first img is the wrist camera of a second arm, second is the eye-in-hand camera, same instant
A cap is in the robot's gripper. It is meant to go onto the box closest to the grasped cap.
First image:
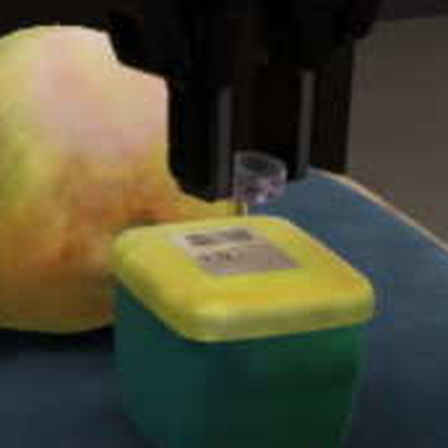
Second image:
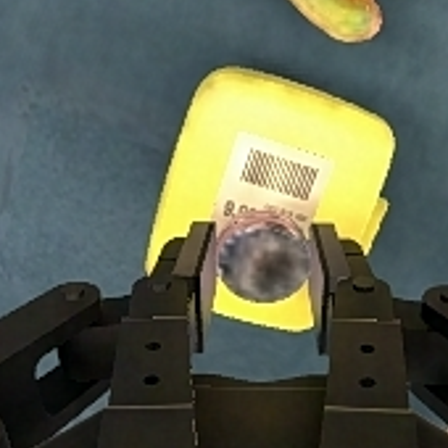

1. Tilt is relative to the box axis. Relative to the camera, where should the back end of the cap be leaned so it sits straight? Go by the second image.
Toward the camera
